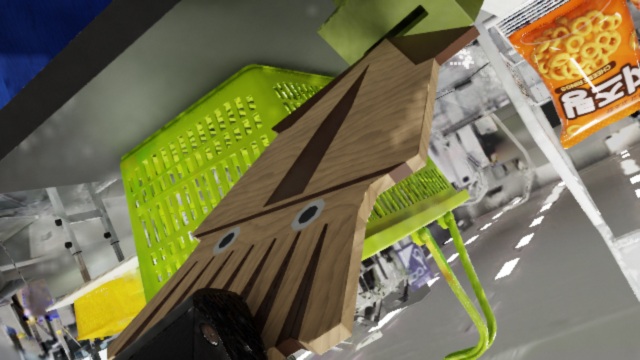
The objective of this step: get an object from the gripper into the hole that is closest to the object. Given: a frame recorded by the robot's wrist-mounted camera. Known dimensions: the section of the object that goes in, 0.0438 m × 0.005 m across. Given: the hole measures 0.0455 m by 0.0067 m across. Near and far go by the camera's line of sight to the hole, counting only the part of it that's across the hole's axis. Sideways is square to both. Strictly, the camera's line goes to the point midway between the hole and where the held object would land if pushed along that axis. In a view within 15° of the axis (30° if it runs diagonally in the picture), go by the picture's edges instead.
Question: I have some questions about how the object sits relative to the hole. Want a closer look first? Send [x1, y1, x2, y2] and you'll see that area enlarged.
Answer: [170, 0, 450, 280]
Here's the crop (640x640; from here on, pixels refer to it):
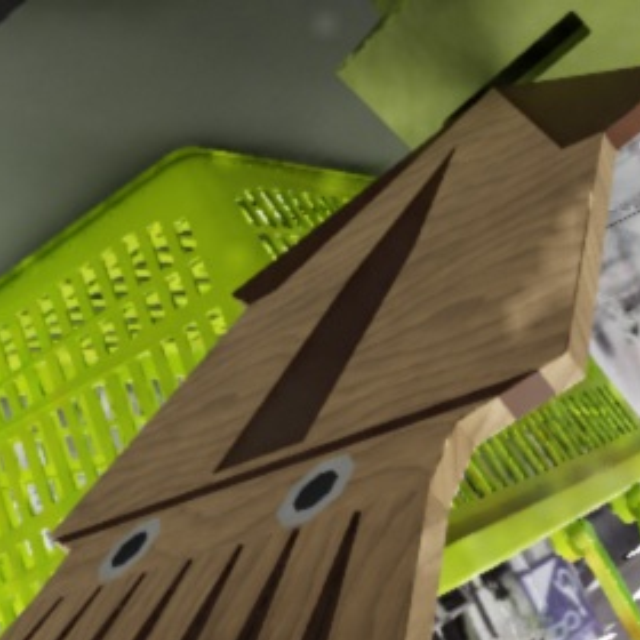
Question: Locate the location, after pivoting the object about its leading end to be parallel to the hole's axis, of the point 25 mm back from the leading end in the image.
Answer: (464, 149)
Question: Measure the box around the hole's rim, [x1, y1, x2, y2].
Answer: [439, 9, 592, 143]
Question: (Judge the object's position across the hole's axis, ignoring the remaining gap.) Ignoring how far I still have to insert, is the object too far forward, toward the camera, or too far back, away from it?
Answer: It's too far back.
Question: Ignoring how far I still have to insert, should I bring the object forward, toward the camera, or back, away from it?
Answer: I should bring it forward.
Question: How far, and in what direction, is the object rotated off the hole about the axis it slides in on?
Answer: 10 degrees clockwise
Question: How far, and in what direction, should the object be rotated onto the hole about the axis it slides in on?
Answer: 10 degrees counterclockwise
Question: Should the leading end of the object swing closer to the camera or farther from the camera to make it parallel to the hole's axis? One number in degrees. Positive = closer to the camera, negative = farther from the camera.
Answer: -2
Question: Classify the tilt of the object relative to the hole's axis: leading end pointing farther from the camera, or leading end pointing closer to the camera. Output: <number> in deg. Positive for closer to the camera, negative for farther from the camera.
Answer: 2
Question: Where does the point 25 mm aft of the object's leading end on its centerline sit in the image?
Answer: (463, 152)
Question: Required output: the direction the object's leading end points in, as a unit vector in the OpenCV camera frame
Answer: [0.39, -0.66, 0.64]
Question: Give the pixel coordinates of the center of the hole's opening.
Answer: (511, 80)
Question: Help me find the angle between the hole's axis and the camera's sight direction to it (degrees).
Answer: 32
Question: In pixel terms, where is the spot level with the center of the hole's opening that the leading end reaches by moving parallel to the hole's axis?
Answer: (501, 91)
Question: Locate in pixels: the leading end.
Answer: (499, 96)
